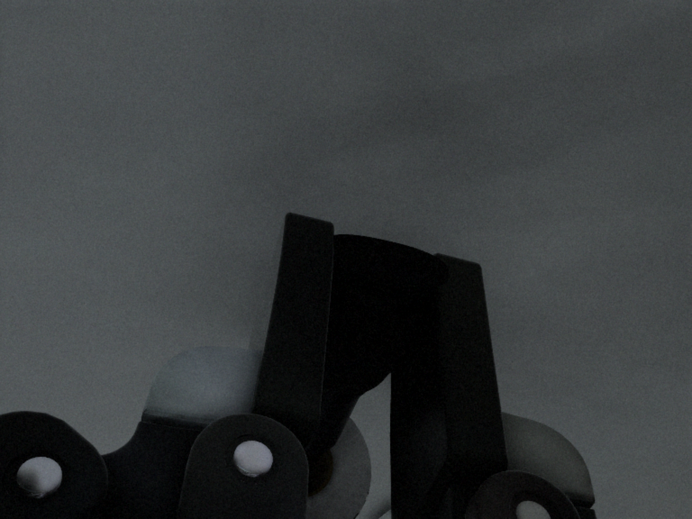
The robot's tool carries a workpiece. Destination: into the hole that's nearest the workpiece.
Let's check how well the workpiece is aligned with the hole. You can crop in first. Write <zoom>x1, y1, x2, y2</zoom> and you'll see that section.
<zoom>150, 229, 440, 519</zoom>
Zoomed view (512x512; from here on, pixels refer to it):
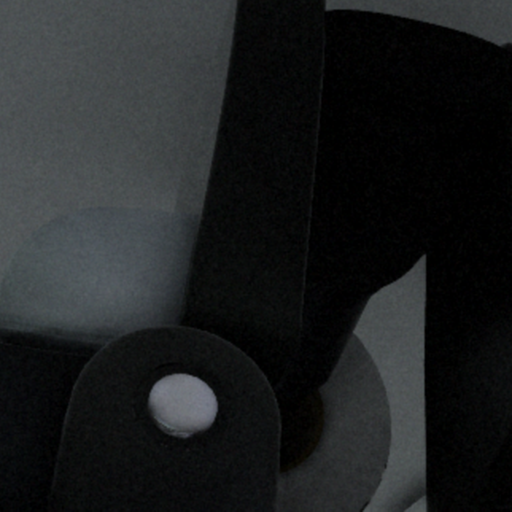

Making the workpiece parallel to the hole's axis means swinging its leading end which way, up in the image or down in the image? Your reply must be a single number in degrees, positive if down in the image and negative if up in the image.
-7

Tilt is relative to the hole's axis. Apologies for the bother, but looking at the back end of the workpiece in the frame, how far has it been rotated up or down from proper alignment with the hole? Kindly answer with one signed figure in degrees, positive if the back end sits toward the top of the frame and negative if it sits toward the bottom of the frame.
+7°

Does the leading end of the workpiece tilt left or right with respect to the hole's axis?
Right

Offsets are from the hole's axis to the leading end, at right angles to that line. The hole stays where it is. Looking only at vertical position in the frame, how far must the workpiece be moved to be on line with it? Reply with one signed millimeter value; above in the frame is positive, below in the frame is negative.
-2.6 mm

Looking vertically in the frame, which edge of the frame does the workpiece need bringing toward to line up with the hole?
The bottom edge
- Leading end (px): (283, 352)
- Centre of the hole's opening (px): (259, 410)
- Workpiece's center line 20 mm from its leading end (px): (332, 245)
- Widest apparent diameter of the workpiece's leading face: 104 px
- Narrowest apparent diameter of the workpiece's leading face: 90 px
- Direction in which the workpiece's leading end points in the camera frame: [-0.26, 0.65, 0.72]
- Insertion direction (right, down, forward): [-0.29, 0.55, 0.79]
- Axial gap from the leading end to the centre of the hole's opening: 10.2 mm
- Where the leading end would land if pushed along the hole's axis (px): (259, 387)
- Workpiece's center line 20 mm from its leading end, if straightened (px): (340, 269)
